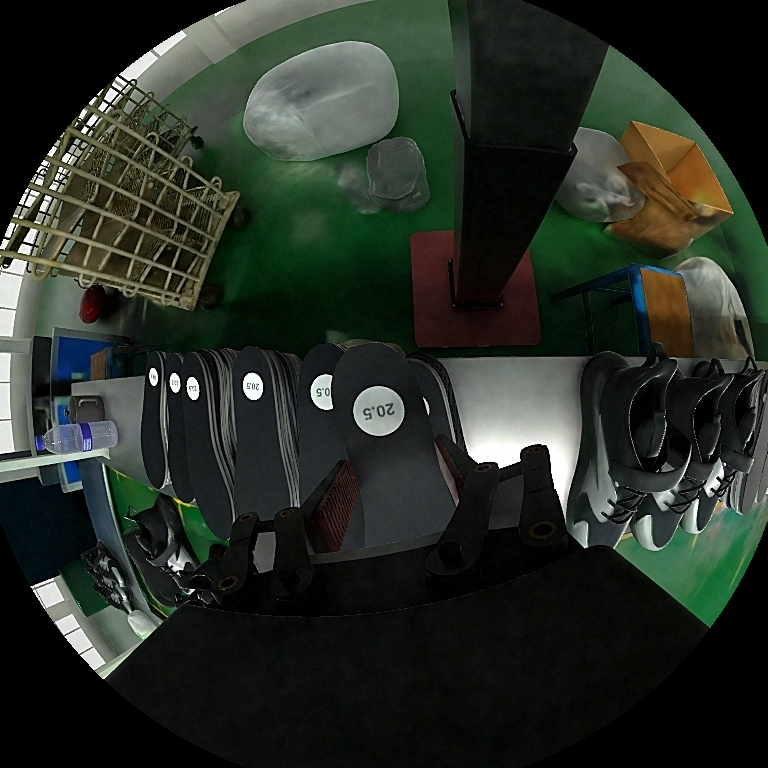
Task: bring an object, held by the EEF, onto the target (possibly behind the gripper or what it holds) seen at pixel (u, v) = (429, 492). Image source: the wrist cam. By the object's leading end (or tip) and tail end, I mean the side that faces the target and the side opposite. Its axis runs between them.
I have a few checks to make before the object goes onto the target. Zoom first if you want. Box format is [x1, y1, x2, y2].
[160, 290, 610, 740]
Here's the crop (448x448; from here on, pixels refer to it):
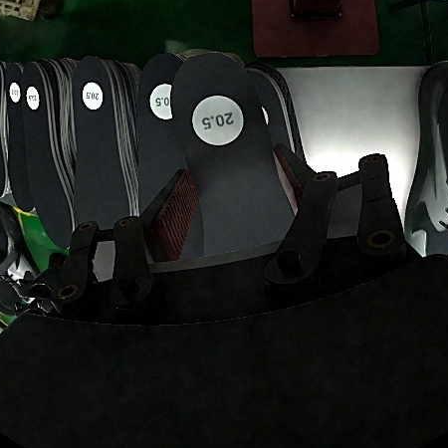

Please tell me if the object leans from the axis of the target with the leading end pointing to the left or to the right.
left

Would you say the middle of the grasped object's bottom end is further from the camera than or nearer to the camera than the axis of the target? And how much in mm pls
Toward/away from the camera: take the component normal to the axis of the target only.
4.9 mm nearer

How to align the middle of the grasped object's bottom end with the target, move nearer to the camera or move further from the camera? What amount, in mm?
4.9 mm further

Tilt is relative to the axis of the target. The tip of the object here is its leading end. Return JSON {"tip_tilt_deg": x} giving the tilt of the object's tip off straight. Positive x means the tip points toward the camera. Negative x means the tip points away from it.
{"tip_tilt_deg": 8.6}

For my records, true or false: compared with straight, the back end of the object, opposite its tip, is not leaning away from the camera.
False
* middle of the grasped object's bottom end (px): (247, 216)
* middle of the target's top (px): (268, 201)
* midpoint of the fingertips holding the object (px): (234, 173)
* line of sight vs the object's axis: 36.2°
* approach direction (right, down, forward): [0.22, 0.00, 0.98]
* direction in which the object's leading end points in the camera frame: [0.01, -0.18, 0.98]
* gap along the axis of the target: 48.8 mm
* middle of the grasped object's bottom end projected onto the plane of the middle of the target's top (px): (255, 193)
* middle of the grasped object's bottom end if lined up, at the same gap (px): (263, 226)
